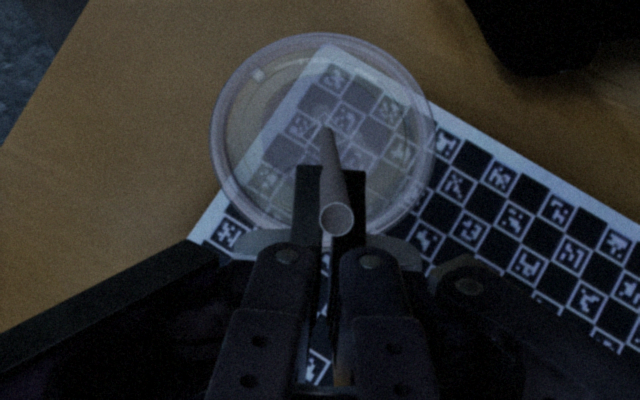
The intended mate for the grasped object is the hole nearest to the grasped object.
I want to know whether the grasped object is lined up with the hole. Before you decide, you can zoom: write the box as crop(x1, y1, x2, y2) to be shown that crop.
crop(270, 60, 380, 170)
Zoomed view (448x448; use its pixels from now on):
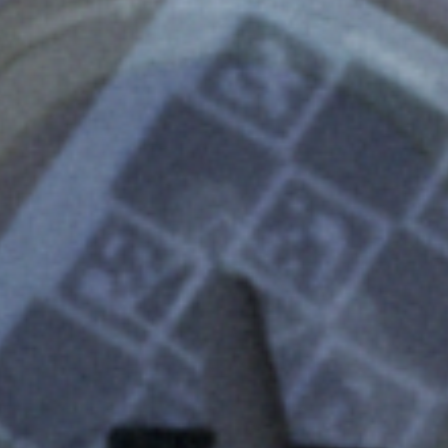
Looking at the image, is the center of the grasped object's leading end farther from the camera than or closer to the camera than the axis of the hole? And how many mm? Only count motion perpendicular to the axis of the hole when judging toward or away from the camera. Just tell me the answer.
1 mm closer
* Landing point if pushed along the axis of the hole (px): (230, 301)
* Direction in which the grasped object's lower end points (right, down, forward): [0.00, -0.16, 0.99]
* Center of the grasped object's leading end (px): (230, 298)
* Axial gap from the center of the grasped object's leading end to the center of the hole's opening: 1 mm
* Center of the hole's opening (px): (229, 293)
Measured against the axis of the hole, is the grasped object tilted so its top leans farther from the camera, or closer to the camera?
Closer
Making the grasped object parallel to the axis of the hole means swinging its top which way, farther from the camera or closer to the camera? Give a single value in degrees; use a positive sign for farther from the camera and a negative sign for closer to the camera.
24
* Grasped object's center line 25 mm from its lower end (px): (232, 316)
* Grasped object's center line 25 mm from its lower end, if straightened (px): (242, 212)
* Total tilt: 24°
